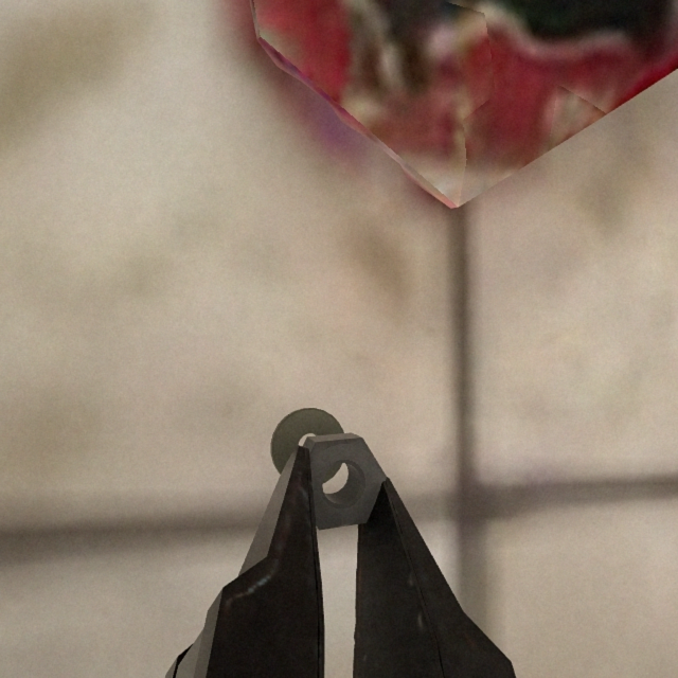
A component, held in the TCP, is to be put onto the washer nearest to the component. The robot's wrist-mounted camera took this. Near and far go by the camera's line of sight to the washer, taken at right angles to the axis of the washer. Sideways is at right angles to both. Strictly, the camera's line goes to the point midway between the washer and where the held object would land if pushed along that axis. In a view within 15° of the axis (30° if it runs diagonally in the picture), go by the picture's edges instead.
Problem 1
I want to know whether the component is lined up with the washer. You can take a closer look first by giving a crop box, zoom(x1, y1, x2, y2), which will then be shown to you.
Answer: zoom(210, 350, 440, 580)
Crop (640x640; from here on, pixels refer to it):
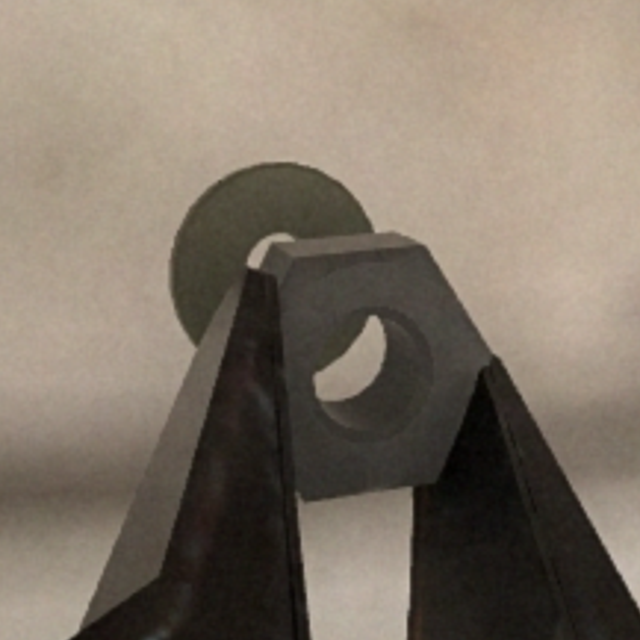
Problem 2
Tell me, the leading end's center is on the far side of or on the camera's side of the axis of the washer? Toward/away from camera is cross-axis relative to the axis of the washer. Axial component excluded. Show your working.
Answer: Leading end at [334, 346], washer at [281, 271]
Gap along the axis ≈ 7.9 mm
Pushed straight on, it lands at [298, 333]
Its miss has a component of 33.4 px away from the camera
Scale that way ≈ 12.93 px/mm
Offset = 33.4 / 12.93 = 2.6 mm
Answer: far side
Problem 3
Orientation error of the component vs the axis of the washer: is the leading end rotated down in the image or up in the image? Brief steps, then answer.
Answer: Leading end at [334, 346]
10 mm back along its center line: [380, 382]
If it were straight, that would be at [389, 366]
The difference has a component of 18.0 px down in the image
At about 17.15 px/mm, that's 18.0 / 17.15 = 1.0 mm
Its tail end leans asin(1.0 / 10) = 6° that way, so its leading end points up in the image
Answer: up
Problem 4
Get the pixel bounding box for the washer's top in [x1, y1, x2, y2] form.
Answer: [174, 161, 382, 383]
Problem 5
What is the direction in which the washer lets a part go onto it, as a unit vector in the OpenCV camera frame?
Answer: [-0.35, 0.14, 0.92]
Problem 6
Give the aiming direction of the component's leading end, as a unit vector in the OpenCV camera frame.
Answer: [-0.30, 0.05, 0.95]
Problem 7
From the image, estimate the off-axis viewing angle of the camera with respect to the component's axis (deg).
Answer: 21
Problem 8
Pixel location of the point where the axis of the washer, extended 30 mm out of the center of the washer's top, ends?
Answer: [451, 310]
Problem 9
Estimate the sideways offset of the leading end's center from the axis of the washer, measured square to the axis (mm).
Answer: 4.7
